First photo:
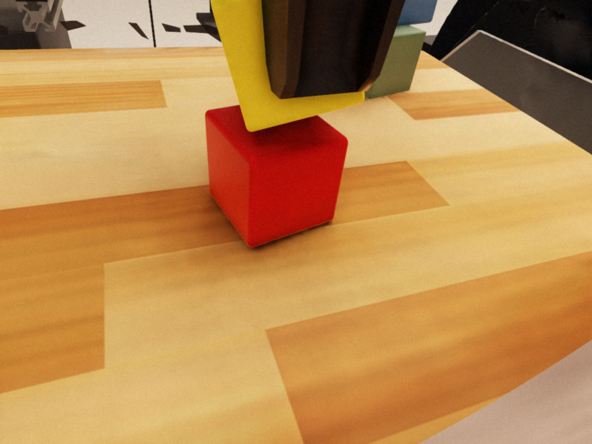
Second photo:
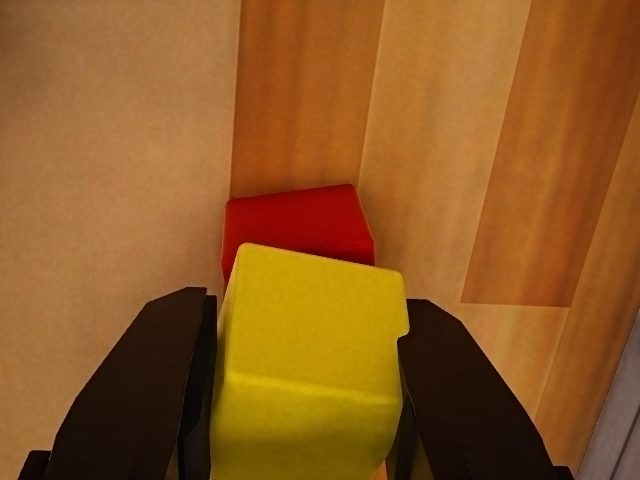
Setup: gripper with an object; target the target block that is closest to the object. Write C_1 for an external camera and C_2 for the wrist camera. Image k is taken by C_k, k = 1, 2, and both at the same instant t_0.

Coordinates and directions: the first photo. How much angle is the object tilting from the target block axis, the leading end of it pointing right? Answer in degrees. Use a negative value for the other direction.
+15
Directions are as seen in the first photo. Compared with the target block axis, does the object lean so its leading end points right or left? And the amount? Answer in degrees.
right, 15°
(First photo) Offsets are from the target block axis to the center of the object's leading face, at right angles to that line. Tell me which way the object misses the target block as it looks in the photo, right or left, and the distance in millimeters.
Right, 4.8 millimeters
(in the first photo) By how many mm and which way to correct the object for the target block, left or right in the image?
4.8 mm left
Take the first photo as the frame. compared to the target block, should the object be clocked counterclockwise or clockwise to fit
counterclockwise
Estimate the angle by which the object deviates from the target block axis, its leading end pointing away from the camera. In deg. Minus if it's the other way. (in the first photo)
+3
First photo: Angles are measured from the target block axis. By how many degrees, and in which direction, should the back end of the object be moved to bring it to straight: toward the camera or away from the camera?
3°, away from the camera
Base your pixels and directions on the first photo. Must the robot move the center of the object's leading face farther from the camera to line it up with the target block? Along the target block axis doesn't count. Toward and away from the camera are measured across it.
no
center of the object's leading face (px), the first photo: [295, 94]
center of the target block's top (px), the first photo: [275, 122]
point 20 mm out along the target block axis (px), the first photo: [280, 46]
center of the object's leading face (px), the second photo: [302, 308]
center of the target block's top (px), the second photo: [306, 314]
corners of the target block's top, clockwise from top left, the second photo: [220, 261], [374, 240], [383, 361], [243, 381]
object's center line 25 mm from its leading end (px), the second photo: [302, 422]
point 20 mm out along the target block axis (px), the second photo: [315, 377]
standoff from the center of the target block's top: 6.7 mm
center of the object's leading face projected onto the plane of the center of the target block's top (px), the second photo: [299, 289]
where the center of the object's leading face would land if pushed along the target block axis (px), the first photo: [293, 118]
